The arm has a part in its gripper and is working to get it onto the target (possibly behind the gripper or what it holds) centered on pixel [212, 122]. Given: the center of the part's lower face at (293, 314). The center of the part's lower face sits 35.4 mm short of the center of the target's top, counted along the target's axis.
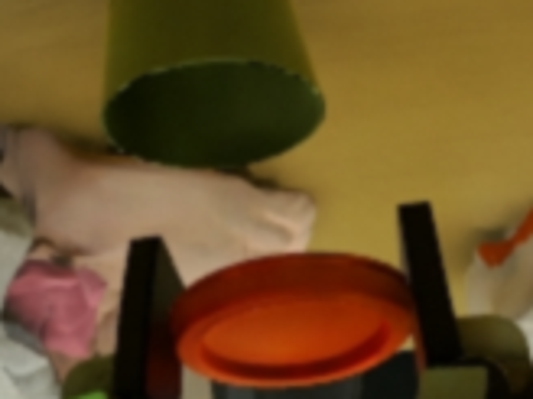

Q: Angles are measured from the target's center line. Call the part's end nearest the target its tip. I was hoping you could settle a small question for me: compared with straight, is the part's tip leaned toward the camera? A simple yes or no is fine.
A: No
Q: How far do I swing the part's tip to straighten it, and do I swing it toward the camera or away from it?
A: 14°, toward the camera
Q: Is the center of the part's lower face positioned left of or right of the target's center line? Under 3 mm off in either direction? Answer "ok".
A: Right
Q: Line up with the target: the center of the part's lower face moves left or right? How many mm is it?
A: 13.8 mm left
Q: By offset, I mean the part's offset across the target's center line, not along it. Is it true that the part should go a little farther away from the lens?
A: No
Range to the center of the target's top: 13.7 cm
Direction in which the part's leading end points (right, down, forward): [-0.10, -0.88, 0.46]
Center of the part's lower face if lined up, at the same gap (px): (220, 297)
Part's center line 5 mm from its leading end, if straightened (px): (294, 337)
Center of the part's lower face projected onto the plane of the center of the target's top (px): (280, 159)
